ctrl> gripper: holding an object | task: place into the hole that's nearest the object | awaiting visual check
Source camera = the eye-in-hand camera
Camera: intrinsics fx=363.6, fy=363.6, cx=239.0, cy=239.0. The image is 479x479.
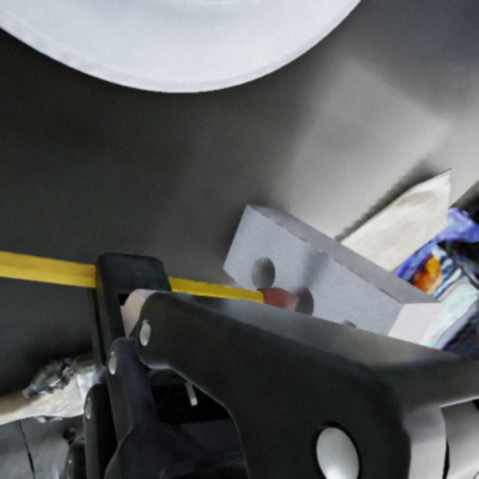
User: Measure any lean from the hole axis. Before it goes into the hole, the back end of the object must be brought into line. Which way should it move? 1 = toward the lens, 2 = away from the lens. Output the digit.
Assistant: 1
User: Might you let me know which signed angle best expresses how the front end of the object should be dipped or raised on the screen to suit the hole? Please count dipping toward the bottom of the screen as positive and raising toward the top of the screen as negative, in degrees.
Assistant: -7°
